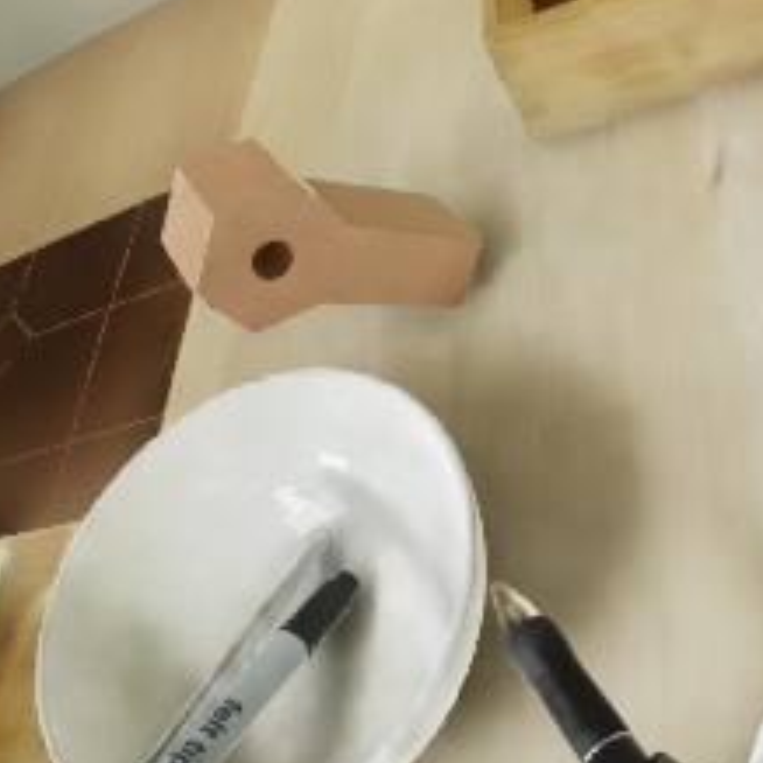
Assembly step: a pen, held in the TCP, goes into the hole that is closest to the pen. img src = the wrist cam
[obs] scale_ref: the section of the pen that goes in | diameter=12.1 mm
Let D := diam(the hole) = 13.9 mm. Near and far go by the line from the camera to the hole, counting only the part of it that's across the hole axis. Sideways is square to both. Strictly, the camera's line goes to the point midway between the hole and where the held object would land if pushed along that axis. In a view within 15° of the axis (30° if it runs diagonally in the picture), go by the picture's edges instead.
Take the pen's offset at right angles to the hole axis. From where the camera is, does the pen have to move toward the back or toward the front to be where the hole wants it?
front
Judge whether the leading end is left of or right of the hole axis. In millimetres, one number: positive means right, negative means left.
-7
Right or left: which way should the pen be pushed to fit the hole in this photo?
It should be pushed to the right.
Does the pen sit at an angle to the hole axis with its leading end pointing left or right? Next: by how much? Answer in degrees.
Right, 4 degrees
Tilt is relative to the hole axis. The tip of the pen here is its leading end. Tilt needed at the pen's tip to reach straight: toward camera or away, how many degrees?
Away, 3°
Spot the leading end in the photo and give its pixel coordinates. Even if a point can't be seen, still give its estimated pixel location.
(496,584)
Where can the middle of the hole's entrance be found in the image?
(272,260)
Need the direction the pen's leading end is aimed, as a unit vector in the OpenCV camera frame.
[-0.45, -0.56, 0.70]
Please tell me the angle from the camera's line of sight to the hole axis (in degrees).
34 degrees
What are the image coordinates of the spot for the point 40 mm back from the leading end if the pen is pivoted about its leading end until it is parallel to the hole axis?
(600,714)
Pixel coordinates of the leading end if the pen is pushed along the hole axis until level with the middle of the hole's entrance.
(258,278)
